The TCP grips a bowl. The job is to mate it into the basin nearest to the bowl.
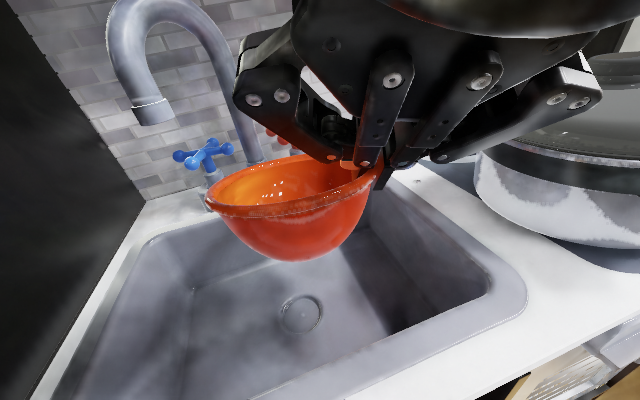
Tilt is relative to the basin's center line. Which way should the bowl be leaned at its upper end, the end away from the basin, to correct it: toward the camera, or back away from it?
Toward the camera
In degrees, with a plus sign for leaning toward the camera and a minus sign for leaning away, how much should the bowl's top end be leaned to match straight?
+10.4°
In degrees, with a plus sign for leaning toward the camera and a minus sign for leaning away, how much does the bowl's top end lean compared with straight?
-10.4°
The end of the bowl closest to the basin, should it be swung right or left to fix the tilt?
It should be swung right.
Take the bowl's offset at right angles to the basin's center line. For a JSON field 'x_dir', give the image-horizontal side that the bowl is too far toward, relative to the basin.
right
